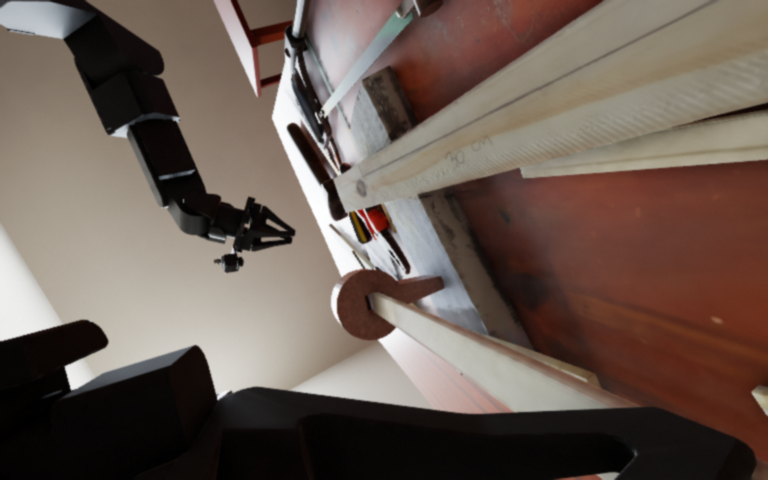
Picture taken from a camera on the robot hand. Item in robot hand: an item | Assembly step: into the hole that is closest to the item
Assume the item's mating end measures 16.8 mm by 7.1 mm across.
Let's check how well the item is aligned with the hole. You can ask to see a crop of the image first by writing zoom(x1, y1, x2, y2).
zoom(330, 260, 430, 360)
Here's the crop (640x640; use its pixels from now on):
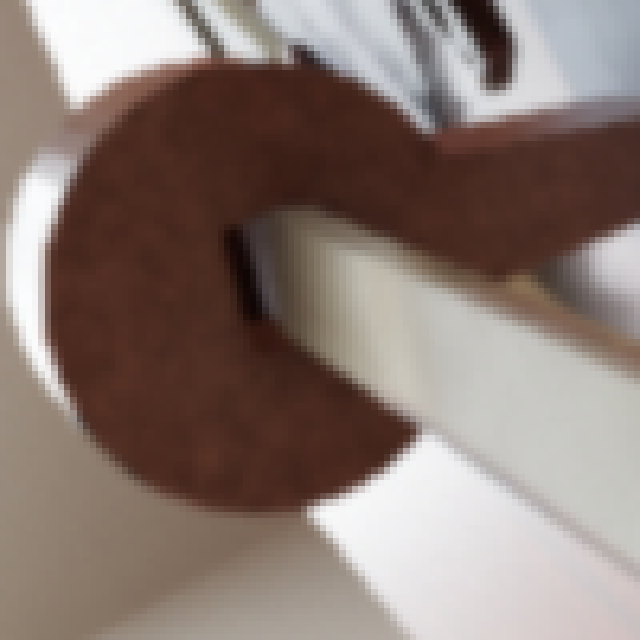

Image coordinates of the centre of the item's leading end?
(295, 268)

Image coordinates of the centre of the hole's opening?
(267, 285)

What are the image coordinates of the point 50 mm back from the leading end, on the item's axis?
(383, 319)

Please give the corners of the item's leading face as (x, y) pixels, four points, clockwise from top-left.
(267, 210), (313, 205), (324, 326), (278, 332)

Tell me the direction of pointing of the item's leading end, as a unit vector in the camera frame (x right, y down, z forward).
[-0.22, 0.06, 0.97]

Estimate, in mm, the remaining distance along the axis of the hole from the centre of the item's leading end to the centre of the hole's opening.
Unclear when looking along the axis: probably 0 to 16 mm. A side view would settle it.

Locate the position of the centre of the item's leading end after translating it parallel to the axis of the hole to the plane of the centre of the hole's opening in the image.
(295, 268)

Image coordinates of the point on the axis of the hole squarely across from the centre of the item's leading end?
(267, 285)

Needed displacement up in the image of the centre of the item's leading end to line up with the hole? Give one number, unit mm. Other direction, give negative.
-2.2

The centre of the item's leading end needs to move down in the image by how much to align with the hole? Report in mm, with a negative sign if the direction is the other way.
2.2

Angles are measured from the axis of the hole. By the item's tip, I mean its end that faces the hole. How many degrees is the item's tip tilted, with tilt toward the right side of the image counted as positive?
2°

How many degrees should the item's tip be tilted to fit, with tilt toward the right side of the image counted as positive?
-2°

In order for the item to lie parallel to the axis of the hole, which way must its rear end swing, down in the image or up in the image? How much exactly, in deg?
up, 1 deg

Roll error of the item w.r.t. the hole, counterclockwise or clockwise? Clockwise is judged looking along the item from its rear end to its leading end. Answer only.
clockwise

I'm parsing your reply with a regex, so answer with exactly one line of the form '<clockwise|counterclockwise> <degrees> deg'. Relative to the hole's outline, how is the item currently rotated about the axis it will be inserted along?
clockwise 10 deg
